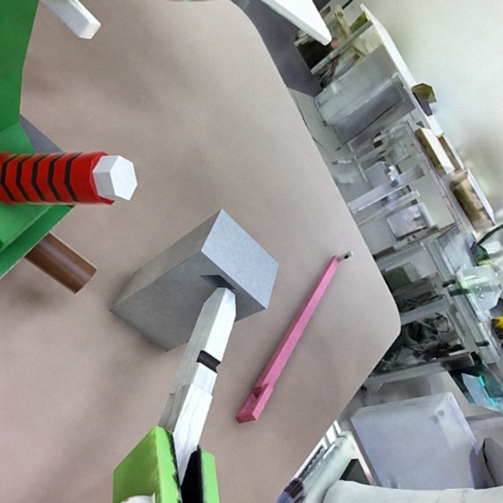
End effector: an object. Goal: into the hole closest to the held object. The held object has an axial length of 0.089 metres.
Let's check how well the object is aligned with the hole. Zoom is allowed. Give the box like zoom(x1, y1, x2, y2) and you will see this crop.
zoom(150, 270, 300, 420)
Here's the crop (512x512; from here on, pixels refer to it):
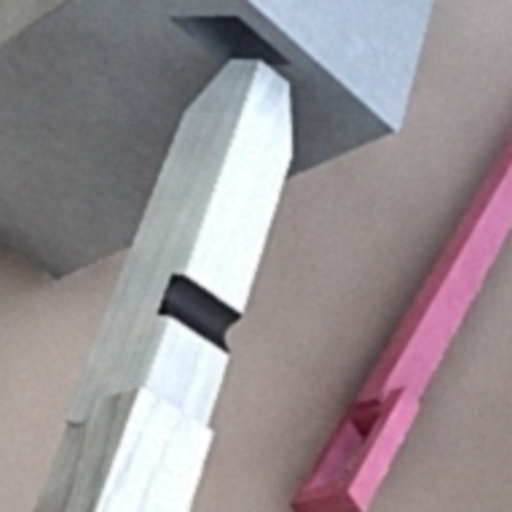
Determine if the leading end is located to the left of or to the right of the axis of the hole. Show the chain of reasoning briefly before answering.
Leading end at [260, 70], hole at [230, 40]
Gap along the axis ≈ 2.0 mm
Pushed straight in, it lands at [264, 60]
Its miss has a component of 38.6 px to the right
Scale that way ≈ 6.51 px/mm
Offset = 38.6 / 6.51 = 5.9 mm
Answer: Right
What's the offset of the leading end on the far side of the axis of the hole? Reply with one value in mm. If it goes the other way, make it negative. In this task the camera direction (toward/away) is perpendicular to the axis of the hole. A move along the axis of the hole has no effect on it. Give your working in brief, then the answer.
Leading end at [260, 70], hole at [230, 40]
Gap along the axis ≈ 2.0 mm
Pushed straight in, it lands at [264, 60]
Its miss has a component of 6.0 px further from the camera
Scale that way ≈ 4.23 px/mm
Offset = 6.0 / 4.23 = 1.4 mm
Answer: 1.4
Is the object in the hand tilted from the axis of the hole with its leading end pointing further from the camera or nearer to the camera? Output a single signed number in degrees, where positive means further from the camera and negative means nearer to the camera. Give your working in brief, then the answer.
If it were straight, the object would be seen about 51° from end-on
It's seen about 54° from end-on
Its tail end leans 54 - 51 = 3° further from the camera, so its leading end points nearer to the camera
Answer: -3
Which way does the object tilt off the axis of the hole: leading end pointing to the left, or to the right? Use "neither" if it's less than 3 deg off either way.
neither
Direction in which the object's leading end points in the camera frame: [0.23, -0.70, 0.68]
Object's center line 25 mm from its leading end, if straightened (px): [210, 202]
